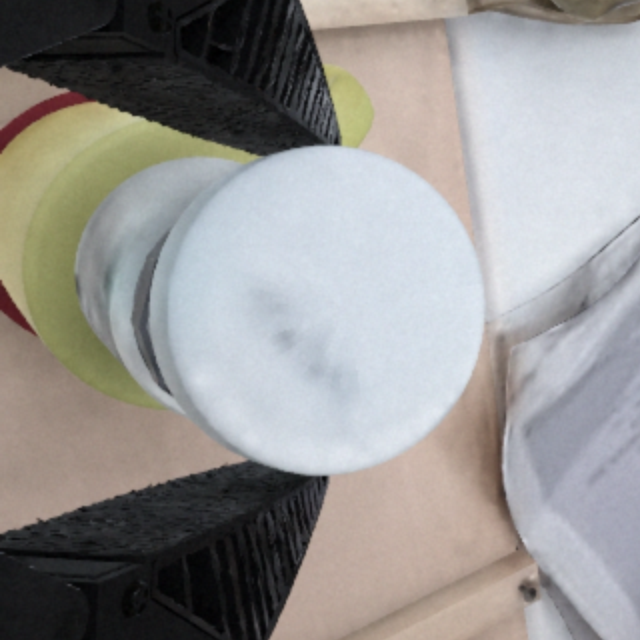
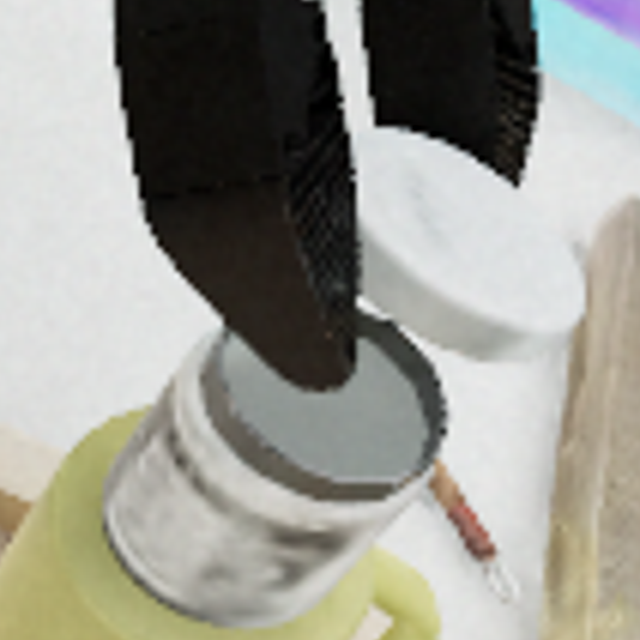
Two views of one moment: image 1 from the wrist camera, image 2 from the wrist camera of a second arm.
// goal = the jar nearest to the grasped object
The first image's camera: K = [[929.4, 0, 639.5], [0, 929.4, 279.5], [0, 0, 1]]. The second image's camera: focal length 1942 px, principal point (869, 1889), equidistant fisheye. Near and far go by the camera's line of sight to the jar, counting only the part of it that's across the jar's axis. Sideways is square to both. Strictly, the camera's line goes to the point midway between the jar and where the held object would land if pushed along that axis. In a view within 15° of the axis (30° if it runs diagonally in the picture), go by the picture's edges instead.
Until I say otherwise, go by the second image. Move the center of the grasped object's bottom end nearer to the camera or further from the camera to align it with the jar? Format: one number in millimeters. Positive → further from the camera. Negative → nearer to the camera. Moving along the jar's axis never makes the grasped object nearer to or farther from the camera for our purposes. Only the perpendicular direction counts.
-8.8
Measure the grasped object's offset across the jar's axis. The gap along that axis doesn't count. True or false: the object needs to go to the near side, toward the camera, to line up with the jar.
True
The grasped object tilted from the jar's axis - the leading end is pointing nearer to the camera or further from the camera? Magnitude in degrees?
Nearer, 12°
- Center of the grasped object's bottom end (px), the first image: (322, 309)
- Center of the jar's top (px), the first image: (274, 313)
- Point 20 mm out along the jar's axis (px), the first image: (308, 335)
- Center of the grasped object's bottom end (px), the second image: (431, 260)
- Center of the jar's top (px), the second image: (336, 385)
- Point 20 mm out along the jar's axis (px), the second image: (385, 327)
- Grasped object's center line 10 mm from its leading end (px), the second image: (464, 227)
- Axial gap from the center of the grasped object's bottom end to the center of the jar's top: 33.3 mm
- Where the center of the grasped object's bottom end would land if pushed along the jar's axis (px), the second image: (346, 357)
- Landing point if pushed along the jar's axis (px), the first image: (262, 275)
